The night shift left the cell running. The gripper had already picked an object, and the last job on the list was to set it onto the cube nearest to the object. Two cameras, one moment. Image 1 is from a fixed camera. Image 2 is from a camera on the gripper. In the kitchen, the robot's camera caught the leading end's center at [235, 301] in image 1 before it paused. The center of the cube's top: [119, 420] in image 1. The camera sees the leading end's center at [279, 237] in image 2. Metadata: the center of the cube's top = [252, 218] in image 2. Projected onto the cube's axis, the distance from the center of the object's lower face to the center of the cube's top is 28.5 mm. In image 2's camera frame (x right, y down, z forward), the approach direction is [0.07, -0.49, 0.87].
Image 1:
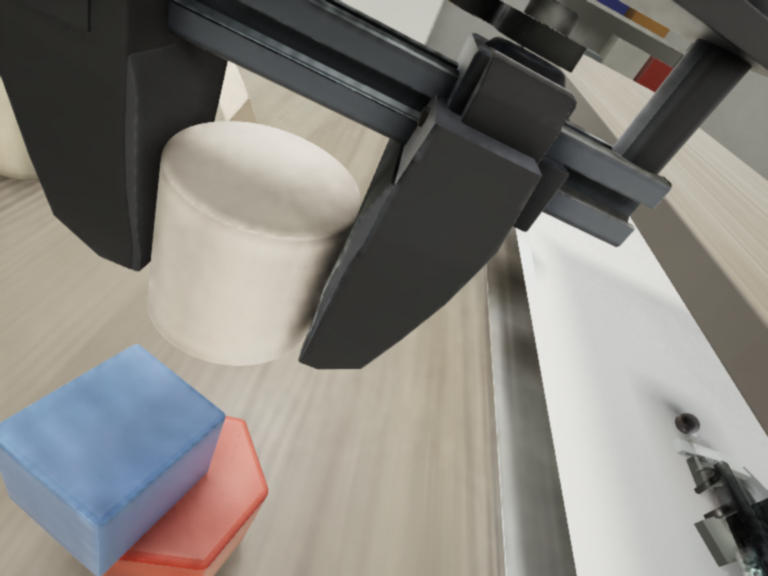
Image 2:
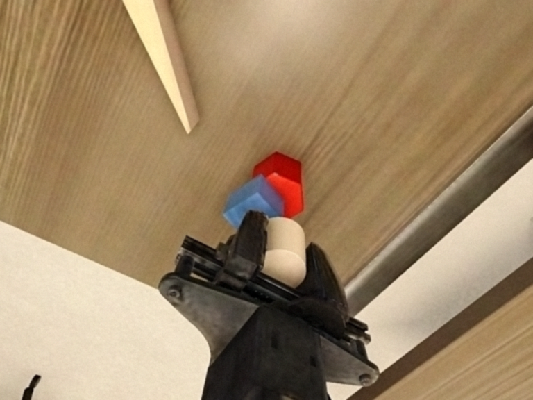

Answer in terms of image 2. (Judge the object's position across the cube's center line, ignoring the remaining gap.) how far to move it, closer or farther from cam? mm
farther, 8.0 mm

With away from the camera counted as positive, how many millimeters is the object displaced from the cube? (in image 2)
-8.0 mm

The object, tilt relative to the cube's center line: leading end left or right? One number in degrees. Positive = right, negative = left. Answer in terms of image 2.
0

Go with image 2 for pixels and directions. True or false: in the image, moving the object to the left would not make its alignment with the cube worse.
True

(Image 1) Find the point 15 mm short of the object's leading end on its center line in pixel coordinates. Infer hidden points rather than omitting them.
[251, 243]

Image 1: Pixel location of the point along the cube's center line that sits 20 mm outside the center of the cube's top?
[121, 361]

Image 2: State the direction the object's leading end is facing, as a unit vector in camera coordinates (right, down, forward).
[0.07, -0.51, 0.86]

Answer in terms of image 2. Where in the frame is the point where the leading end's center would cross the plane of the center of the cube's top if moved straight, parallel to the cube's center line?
[280, 211]

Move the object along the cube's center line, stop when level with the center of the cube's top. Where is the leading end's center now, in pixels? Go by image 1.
[213, 385]
